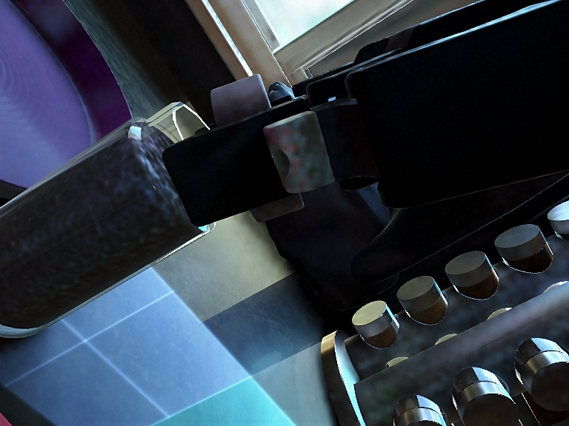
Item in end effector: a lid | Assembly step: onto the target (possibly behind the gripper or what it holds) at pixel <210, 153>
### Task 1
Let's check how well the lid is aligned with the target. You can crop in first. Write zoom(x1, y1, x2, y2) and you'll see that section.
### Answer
zoom(100, 70, 360, 330)
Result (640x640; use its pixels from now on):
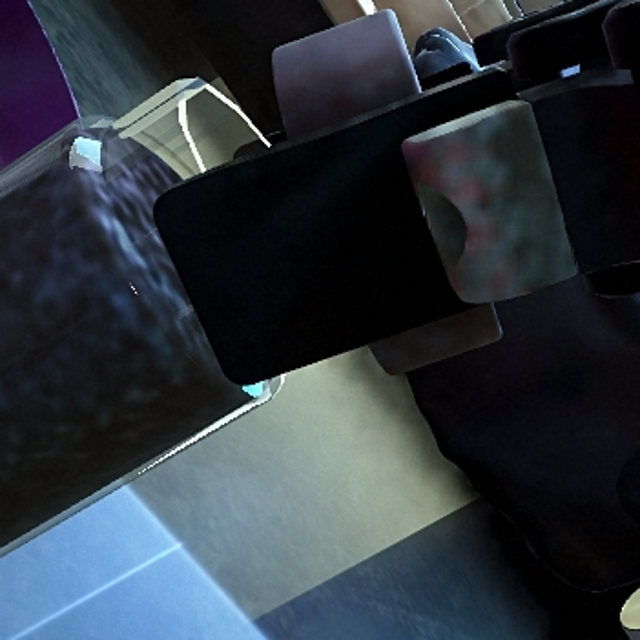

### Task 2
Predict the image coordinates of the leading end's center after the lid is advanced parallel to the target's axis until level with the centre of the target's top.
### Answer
(296, 241)

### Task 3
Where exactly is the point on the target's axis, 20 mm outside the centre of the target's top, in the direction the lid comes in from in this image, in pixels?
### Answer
(405, 121)

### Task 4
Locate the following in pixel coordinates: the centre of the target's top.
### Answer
(272, 205)

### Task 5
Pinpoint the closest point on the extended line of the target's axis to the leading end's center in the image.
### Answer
(313, 179)

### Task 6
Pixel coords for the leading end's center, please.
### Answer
(337, 216)

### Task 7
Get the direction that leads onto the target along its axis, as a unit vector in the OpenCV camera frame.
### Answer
[-0.85, 0.49, 0.19]

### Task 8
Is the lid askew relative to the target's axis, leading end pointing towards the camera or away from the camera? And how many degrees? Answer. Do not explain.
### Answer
5° towards

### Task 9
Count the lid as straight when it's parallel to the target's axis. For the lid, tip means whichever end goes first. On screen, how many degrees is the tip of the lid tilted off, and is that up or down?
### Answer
13°, up

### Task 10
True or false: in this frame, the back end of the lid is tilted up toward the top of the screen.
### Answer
False

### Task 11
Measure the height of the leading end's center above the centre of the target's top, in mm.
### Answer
6.3

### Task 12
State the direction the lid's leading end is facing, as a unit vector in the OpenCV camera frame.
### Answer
[-0.95, 0.32, 0.05]

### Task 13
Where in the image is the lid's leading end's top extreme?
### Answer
(276, 49)

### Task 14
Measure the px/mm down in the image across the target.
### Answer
8.1
